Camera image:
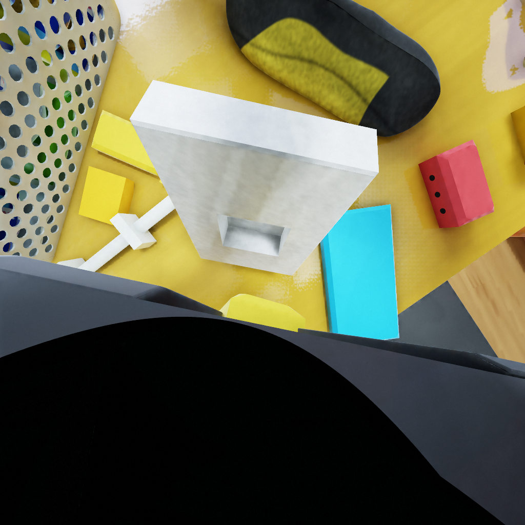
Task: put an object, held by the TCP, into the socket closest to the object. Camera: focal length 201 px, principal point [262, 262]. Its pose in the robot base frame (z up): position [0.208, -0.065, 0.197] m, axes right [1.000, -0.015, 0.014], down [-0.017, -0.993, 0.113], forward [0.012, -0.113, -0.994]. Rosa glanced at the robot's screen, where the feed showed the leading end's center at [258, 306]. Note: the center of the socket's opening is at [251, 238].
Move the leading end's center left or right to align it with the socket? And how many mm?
9.5 mm left
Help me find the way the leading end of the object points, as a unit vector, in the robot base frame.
[0.18, 0.80, -0.57]
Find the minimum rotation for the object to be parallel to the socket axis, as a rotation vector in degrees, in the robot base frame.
[7, -1, 1]
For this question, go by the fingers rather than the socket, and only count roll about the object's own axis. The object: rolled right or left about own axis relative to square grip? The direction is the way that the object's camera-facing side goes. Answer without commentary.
right
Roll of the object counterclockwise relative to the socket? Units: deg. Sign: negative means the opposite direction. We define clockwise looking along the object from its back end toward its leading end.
-14
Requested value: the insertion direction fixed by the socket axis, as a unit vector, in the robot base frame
[0.18, 0.87, -0.46]
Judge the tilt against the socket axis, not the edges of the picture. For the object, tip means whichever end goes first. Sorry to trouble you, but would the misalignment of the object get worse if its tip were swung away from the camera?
Yes
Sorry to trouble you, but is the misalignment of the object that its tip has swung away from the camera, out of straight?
Yes
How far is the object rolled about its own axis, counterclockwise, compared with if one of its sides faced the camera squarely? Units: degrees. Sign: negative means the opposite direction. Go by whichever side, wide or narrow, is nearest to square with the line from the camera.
-17
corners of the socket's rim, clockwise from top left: [216, 213], [291, 228], [278, 256], [222, 245]
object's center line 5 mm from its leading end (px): [256, 316]
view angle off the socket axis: 63°
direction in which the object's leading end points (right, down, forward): [0.16, -0.87, 0.47]
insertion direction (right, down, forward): [0.16, -0.92, 0.36]
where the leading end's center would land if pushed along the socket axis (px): [269, 241]
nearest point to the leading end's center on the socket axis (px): [238, 302]
